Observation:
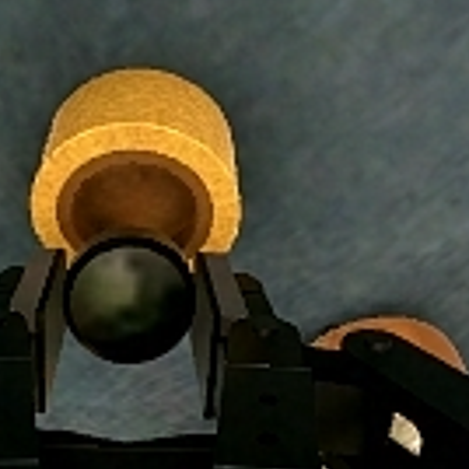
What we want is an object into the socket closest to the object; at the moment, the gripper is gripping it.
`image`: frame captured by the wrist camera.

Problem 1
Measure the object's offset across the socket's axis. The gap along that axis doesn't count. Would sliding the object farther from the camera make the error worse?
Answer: Yes
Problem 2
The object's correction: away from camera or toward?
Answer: Toward the camera.
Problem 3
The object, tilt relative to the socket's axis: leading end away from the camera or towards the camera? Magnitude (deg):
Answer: away, 27°
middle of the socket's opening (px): [134, 216]
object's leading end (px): [129, 285]
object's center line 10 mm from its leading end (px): [128, 297]
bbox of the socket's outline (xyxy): [70, 162, 198, 265]
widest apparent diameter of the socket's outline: 128 px
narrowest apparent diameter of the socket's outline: 103 px
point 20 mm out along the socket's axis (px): [129, 268]
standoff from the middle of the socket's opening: 15.6 mm
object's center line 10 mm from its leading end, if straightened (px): [126, 314]
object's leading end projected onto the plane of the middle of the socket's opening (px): [133, 245]
